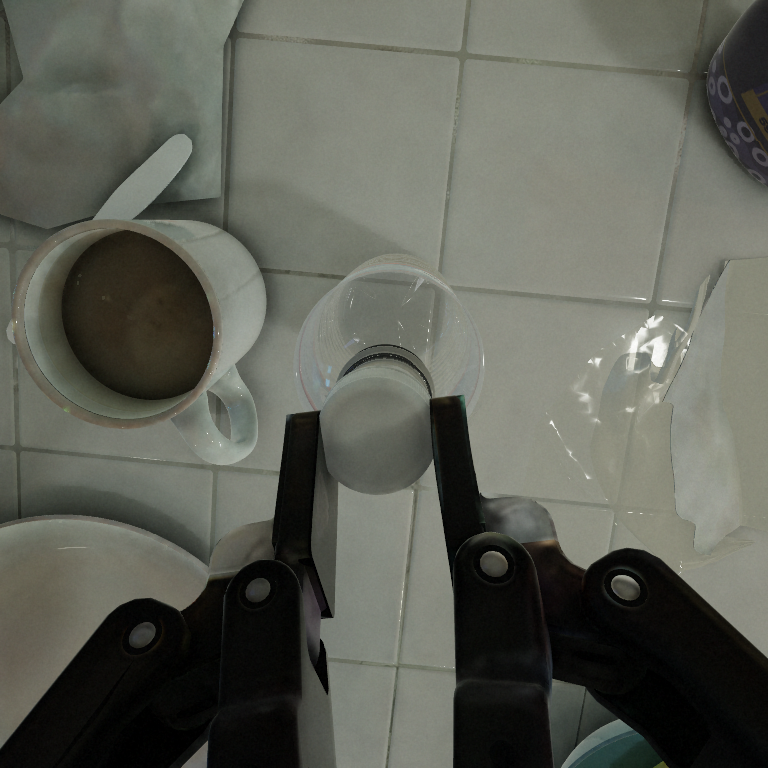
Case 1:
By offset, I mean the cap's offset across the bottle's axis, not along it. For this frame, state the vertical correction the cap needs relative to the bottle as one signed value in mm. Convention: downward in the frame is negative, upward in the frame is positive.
-3.1 mm
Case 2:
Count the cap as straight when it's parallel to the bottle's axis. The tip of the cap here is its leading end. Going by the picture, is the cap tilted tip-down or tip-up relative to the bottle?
tip-down
